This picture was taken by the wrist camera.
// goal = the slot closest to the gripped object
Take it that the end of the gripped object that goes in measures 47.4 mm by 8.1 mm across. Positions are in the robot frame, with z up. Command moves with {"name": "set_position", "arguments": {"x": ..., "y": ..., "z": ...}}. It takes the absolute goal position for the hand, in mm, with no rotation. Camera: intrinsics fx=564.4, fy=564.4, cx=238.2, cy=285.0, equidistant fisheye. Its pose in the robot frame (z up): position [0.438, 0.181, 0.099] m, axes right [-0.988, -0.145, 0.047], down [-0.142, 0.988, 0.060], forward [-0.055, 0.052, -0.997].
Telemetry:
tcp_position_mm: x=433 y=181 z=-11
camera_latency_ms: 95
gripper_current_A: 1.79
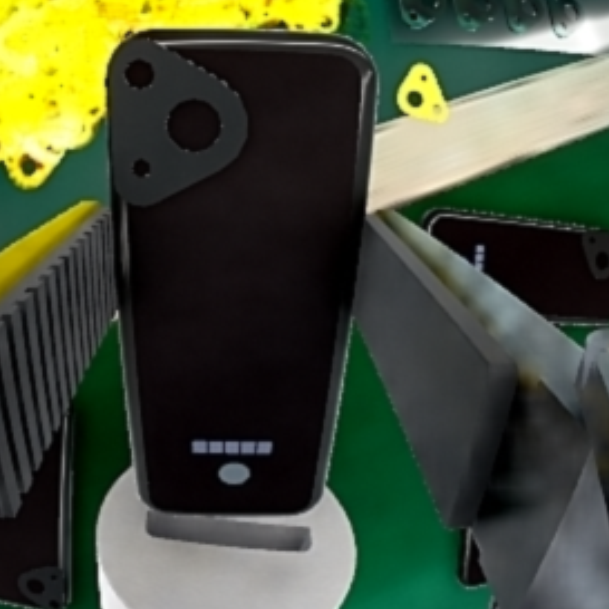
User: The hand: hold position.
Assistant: {"name": "set_position", "arguments": {"x": 433, "y": 181, "z": -11}}
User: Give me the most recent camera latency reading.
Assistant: 95 ms
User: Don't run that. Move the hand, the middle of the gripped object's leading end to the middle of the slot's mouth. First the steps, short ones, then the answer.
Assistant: Now at x=433 y=181 z=-11
Move by x=-2 y=14 z=-12
x: 433 - 2 = 431
y: 181 + 14 = 195
z: -11 - 12 = -23
Answer: {"name": "set_position", "arguments": {"x": 431, "y": 195, "z": -23}}
